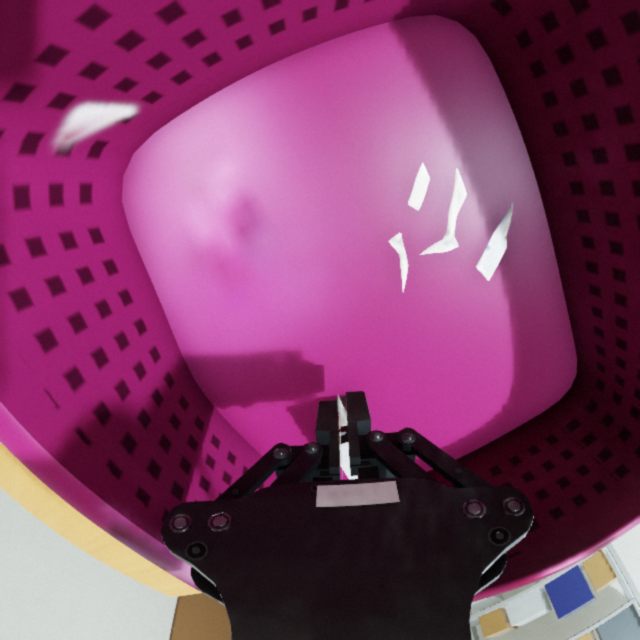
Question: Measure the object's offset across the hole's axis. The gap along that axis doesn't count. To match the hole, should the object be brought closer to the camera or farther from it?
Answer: Farther
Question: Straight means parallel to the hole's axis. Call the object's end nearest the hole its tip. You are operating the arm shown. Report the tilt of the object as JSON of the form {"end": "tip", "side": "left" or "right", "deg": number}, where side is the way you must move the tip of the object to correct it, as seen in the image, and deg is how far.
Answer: {"end": "tip", "side": "right", "deg": 15}
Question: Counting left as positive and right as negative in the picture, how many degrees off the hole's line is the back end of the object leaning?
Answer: -15°
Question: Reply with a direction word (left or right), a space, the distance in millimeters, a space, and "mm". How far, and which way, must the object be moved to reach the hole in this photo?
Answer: left 2.6 mm
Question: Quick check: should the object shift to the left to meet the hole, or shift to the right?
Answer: It should shift to the left.
